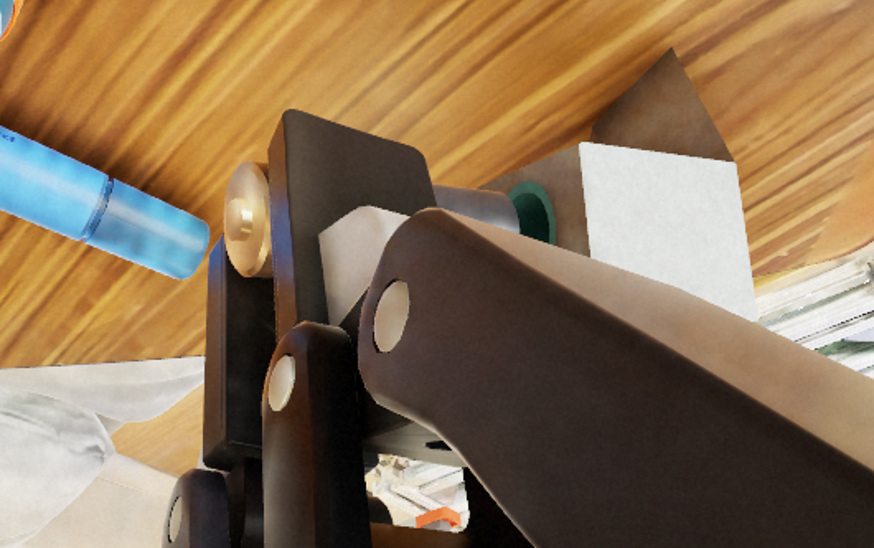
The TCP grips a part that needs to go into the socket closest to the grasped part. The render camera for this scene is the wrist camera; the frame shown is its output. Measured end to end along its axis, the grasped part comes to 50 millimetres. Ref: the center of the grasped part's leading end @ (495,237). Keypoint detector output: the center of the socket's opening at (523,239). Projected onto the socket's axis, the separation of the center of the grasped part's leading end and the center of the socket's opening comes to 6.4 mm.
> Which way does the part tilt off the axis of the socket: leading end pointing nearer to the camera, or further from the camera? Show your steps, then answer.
If it were straight, the part would be seen about 53° from end-on
It's seen about 45° from end-on
Its rear end leans 53 - 45 = 8° nearer to the camera, so its leading end points further from the camera
Answer: Further

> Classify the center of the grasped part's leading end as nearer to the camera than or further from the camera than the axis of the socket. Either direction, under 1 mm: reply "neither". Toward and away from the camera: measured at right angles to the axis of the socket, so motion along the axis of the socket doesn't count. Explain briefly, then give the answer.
Leading end at (495,237), socket at (523,239)
Gap along the axis ≈ 6.4 mm
Pushed straight in, it lands at (525,239)
Its miss has a component of 1.2 px nearer to the camera
Scale that way ≈ 3.66 px/mm
Offset = 1.2 / 3.66 = 0.3 mm
Answer: neither

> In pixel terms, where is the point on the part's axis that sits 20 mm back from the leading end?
(405,232)

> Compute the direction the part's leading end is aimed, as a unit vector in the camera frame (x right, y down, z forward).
[0.81, 0.04, 0.59]

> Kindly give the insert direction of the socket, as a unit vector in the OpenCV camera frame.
[0.88, 0.04, 0.47]
